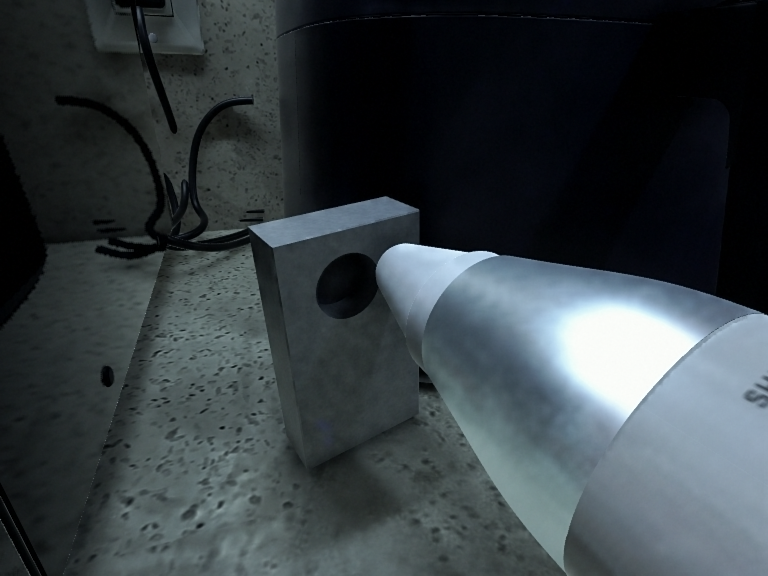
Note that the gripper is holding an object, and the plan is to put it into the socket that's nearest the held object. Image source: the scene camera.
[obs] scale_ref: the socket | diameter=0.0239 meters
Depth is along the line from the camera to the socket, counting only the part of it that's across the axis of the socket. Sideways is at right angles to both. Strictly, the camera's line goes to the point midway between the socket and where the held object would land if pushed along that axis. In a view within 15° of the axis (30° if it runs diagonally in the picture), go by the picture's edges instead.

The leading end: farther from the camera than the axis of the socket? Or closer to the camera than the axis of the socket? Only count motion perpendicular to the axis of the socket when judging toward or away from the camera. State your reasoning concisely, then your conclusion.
Leading end at [395, 267], socket at [348, 286]
Gap along the axis ≈ 5.8 mm
Pushed straight in, it lands at [386, 261]
Its miss has a component of 16.9 px farther from the camera
Scale that way ≈ 2.32 px/mm
Offset = 16.9 / 2.32 = 7.3 mm
So: Farther
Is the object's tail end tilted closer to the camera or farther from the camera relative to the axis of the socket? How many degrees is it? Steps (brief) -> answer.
Leading end at [395, 267]
50 mm back along its center line: [499, 337]
If it were straight, that would be at [509, 335]
The difference has a component of 6.7 px closer to the camera
At about 2.3 px/mm, that's 6.7 / 2.3 = 2.9 mm
Its tail end leans asin(2.9 / 50) = 3° that way, so its leading end points farther from the camera
So: 3° closer
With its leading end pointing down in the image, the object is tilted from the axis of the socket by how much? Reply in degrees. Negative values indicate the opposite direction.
-2
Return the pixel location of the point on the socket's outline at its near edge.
[323, 270]
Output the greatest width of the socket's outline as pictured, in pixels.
72
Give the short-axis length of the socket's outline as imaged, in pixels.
57
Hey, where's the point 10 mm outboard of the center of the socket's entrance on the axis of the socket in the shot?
[364, 298]
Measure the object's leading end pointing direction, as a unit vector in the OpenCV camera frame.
[-0.48, -0.38, 0.79]
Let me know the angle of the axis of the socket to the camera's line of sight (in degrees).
38
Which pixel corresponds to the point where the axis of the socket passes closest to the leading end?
[357, 293]
